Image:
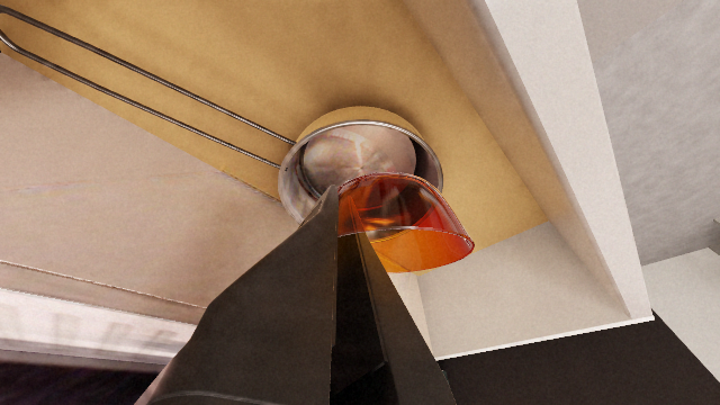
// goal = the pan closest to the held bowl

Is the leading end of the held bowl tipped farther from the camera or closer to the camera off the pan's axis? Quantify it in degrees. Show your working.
Leading end at (381, 197)
30 mm back along its center line: (385, 251)
If it were straight, that would be at (387, 243)
The difference has a component of 10.0 px farther from the camera
At about 1.19 px/mm, that's 10.0 / 1.19 = 8.4 mm
Its rear end leans asin(8.4 / 30) = 16° that way, so its leading end points closer to the camera
=> closer, 16°
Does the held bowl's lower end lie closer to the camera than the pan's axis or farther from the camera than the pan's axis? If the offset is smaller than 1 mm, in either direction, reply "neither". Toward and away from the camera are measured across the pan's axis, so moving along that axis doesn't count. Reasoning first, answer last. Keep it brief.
Leading end at (381, 197), pan at (361, 198)
Gap along the axis ≈ 10.3 mm
Pushed straight in, it lands at (379, 185)
Its miss has a component of 11.6 px closer to the camera
Scale that way ≈ 1.23 px/mm
Offset = 11.6 / 1.23 = 9.4 mm
=> closer
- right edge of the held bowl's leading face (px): (428, 194)
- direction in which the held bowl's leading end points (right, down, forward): [-0.02, -0.88, 0.48]
